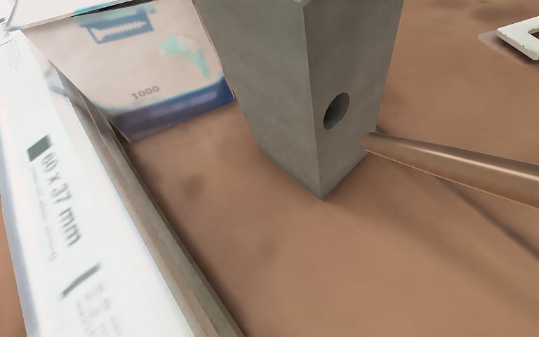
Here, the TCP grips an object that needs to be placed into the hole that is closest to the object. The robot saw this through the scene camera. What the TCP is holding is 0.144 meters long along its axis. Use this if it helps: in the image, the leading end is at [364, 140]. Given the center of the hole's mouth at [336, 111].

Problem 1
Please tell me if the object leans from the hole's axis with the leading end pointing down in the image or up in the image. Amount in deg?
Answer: down, 13 deg
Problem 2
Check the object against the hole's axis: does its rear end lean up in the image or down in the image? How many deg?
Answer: up, 13 deg
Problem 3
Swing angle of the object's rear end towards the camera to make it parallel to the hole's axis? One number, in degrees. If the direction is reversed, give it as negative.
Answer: -13
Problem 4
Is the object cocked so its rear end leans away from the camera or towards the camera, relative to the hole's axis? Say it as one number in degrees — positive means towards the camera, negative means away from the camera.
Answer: 13
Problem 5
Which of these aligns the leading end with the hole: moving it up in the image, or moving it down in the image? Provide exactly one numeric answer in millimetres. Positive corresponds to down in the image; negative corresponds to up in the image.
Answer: -4
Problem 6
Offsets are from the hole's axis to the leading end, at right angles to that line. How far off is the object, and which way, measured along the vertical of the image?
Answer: 4 mm toward the bottom
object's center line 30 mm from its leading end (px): [490, 173]
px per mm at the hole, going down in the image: 3.3
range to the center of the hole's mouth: 8.3 cm
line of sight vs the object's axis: 60 deg
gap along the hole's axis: 12 mm
